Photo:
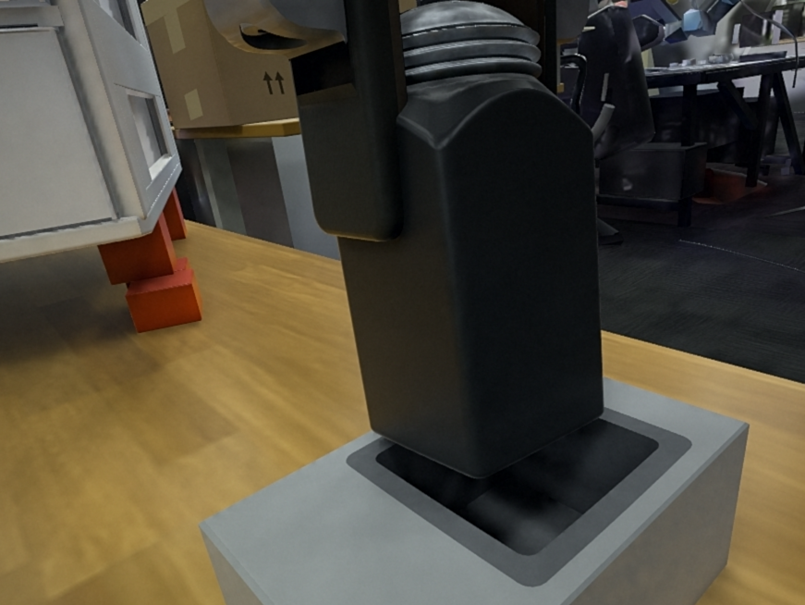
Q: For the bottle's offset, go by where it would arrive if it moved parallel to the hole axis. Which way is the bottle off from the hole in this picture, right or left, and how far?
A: Left, 5 mm
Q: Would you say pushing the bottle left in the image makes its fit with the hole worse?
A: Yes
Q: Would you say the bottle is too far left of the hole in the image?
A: Yes
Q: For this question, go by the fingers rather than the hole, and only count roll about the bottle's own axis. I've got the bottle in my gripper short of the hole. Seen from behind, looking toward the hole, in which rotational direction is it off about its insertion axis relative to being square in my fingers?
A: Clockwise
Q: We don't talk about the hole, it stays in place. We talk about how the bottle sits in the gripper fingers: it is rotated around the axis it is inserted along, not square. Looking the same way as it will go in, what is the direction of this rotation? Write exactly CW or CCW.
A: CW
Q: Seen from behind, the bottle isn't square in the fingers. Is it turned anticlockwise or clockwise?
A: clockwise
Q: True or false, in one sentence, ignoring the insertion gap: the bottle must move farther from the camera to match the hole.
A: False, it must not move farther from the camera.
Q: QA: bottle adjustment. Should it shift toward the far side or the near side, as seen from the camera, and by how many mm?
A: Near side, 5 mm
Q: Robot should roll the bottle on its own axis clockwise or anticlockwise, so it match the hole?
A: anticlockwise
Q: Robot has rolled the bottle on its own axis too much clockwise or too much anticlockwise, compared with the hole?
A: clockwise
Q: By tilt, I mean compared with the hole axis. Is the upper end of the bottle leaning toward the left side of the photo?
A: Yes
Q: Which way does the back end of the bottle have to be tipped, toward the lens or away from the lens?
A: Toward the lens
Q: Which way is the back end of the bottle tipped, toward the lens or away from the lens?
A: Away from the lens
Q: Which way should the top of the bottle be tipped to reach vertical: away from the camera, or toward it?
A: toward
